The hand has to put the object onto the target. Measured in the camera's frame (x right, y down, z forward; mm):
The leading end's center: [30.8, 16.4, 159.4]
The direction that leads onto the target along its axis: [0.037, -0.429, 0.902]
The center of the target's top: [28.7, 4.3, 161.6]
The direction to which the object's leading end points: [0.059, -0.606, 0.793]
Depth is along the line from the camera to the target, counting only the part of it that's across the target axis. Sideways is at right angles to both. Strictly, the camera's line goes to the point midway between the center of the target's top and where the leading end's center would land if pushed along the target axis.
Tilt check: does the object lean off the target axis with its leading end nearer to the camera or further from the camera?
Nearer
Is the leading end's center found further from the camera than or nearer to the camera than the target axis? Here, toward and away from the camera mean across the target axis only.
Further
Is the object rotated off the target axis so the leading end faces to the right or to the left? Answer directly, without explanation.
Right
